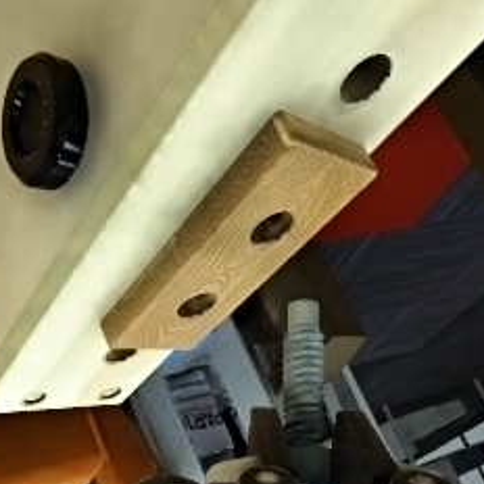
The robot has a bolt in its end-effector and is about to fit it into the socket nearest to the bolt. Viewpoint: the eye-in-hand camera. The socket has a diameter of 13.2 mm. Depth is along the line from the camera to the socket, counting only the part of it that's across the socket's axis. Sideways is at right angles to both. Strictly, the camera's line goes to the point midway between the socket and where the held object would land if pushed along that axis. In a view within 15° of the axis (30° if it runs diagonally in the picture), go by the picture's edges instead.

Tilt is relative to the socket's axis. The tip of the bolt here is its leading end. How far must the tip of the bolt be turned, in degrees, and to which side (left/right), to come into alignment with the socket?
24 degrees, left
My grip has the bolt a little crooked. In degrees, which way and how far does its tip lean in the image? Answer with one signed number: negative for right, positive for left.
-24°
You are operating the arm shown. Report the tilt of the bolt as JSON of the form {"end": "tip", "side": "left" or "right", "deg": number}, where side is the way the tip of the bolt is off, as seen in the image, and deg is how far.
{"end": "tip", "side": "right", "deg": 24}
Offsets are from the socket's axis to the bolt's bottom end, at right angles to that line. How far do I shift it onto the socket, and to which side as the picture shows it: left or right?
1.8 mm to the right
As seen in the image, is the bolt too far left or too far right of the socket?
Too far left
